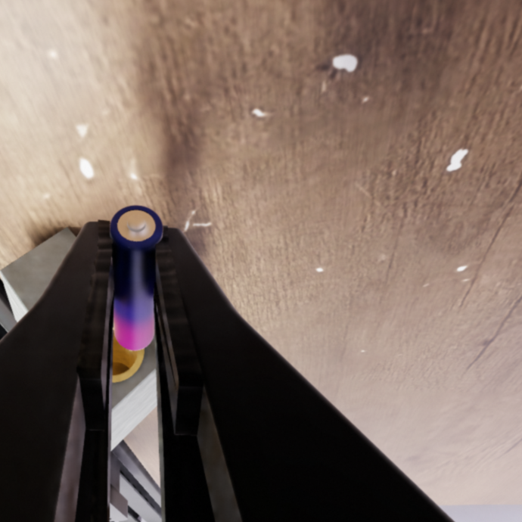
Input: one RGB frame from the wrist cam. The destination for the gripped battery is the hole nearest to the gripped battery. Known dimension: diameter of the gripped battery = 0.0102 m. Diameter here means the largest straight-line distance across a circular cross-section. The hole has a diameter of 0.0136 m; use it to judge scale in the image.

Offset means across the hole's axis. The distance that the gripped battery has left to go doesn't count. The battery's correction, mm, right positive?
-5.5 mm
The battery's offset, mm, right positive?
5.5 mm
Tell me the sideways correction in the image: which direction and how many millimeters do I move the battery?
Left, 5.5 mm
